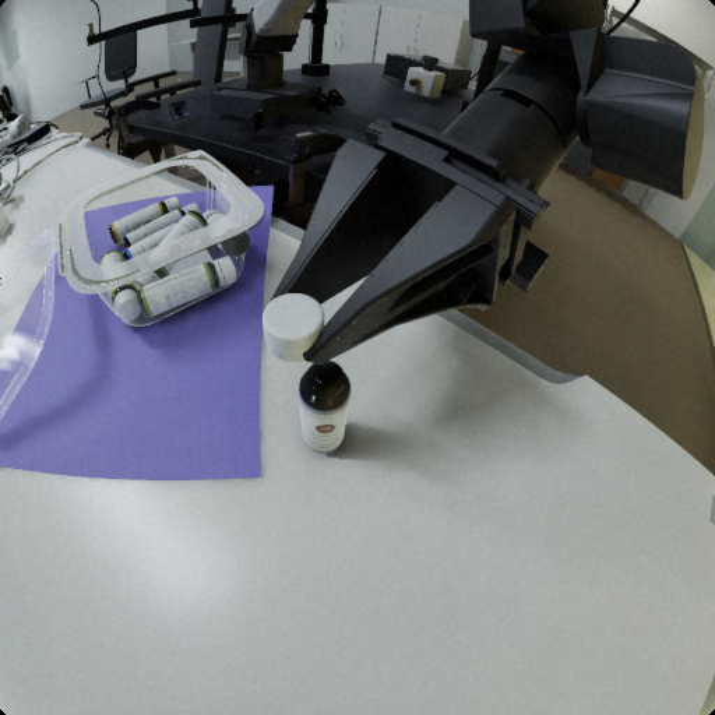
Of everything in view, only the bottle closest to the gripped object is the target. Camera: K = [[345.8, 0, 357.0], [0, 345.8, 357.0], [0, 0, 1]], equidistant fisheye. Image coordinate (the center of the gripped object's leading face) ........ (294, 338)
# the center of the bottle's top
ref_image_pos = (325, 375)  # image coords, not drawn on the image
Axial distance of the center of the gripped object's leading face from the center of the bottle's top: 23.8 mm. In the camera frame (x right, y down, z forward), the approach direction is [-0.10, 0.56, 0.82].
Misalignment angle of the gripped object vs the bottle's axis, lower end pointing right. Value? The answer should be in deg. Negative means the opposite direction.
-1
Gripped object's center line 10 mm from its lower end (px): (293, 320)
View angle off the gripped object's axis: 38°
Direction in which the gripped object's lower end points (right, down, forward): [-0.11, 0.56, 0.82]
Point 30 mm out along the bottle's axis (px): (327, 331)
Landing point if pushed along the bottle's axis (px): (297, 372)
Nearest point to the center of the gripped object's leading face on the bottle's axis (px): (327, 341)
